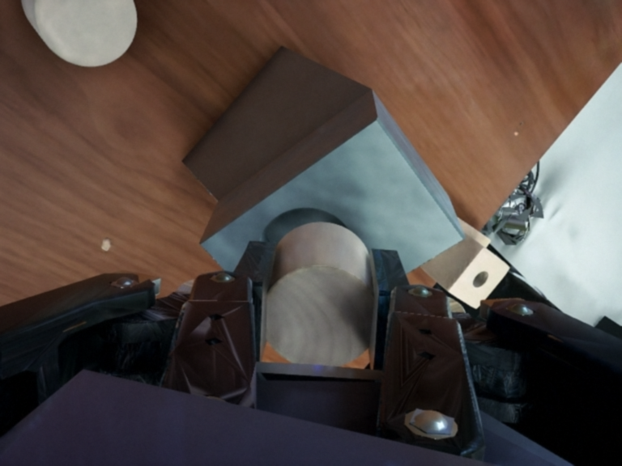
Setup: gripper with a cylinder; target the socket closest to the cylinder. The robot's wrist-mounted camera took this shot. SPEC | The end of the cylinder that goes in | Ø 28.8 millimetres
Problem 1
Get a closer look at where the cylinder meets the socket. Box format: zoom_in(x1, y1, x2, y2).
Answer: zoom_in(230, 150, 440, 360)
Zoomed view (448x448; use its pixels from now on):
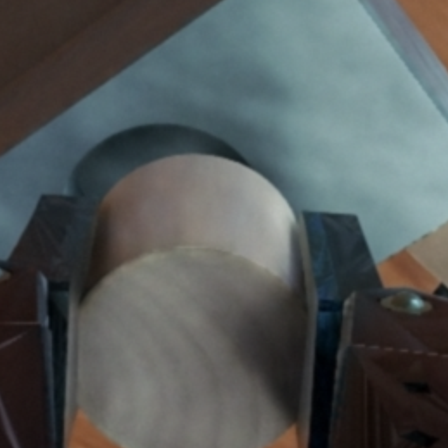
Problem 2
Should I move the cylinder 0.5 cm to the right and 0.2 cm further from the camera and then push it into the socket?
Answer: Not yet. That move goes the wrong way. Tilt the cylinder's rear end 5° further from the camera, pivoting on its leading end. Move the cylinder 0.5 cm to the left and 0.2 cm further from the camera. Then slide it straight in.
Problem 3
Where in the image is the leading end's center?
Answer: (194, 252)
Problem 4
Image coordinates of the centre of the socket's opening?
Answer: (163, 216)
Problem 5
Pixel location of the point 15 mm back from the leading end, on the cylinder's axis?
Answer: (191, 303)
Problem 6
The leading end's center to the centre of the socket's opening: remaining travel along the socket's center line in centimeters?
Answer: 1.4 cm
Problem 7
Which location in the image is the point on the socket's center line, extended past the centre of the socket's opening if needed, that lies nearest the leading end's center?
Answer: (158, 263)
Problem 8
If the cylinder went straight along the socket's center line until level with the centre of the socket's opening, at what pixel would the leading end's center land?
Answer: (197, 205)
